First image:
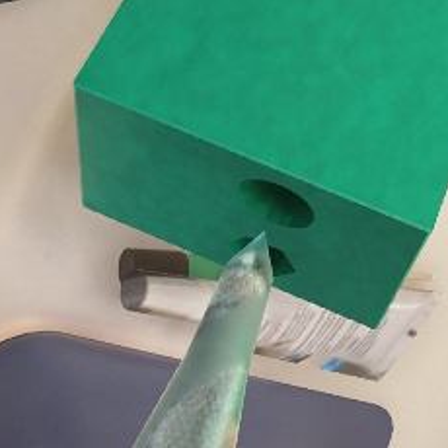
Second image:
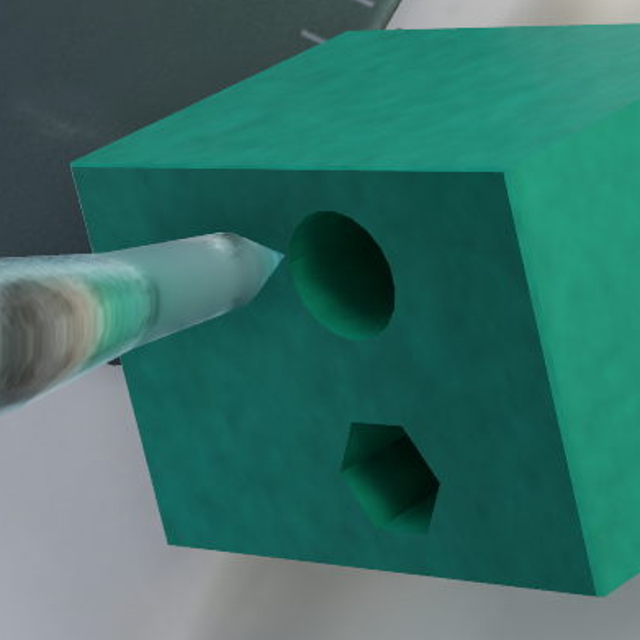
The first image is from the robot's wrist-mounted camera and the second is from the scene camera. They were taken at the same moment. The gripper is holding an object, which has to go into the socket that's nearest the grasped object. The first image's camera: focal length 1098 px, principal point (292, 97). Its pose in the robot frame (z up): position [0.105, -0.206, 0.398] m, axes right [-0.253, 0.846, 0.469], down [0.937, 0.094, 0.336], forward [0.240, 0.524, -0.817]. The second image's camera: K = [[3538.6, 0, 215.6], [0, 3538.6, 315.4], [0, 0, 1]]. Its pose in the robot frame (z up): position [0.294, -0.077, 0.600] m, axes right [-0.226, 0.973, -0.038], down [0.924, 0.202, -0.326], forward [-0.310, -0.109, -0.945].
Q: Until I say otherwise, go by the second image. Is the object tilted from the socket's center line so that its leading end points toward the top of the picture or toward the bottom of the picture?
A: down
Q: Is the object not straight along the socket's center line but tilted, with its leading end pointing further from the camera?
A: yes
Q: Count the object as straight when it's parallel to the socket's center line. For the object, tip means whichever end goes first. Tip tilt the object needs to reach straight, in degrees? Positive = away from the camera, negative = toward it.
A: -8°
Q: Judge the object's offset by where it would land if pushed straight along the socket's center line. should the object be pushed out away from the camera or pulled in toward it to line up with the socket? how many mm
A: pushed out away from the camera, 2.5 mm
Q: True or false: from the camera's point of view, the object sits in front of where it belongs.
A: True
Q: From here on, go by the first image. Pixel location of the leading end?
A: (264, 230)
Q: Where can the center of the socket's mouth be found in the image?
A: (275, 204)
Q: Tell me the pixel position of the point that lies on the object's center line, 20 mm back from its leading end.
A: (229, 329)
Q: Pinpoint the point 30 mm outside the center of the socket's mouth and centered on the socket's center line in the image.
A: (206, 356)
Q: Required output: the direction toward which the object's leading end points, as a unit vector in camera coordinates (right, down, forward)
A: [0.26, -0.69, 0.68]
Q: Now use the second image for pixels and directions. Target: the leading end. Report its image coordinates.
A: (285, 255)
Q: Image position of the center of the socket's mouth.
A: (341, 276)
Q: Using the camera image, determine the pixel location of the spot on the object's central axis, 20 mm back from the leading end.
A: (159, 289)
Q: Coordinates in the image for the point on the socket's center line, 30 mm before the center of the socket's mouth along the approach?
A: (149, 380)
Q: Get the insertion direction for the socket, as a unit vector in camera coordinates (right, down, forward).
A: [0.67, -0.36, 0.65]
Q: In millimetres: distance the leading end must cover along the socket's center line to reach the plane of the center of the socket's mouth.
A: 7.9 mm
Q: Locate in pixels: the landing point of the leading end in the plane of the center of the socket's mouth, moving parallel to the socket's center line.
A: (334, 229)
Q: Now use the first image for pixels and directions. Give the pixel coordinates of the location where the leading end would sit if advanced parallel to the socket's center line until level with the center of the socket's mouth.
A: (282, 191)
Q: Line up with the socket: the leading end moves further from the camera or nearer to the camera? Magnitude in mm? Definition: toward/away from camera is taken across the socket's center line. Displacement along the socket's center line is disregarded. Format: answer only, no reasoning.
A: 5.4 mm further
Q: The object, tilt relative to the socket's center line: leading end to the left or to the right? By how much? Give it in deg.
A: 4 deg left
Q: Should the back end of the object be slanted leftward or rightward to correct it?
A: It should be slanted leftward.
